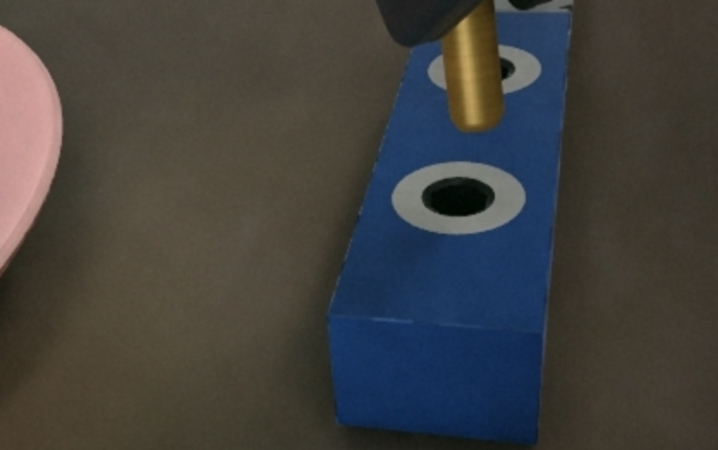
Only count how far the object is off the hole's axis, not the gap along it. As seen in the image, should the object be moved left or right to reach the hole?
Left

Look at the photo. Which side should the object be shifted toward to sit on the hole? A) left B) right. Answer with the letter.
A

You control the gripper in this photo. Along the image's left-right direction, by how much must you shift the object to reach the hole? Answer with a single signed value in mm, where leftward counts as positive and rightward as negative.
+3.1 mm

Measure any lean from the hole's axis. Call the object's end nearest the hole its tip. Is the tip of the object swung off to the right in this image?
Yes.

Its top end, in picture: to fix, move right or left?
right

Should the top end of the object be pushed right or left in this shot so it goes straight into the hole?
Right.

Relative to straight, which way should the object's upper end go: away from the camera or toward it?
Its upper end should go toward the camera.

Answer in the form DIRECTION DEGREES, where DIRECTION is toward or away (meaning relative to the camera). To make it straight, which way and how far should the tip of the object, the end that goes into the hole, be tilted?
away 11

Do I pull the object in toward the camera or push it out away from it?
Push it out away from the camera, 4.1 mm.

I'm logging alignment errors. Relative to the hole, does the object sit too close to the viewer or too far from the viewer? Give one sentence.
It sits too close to the viewer.
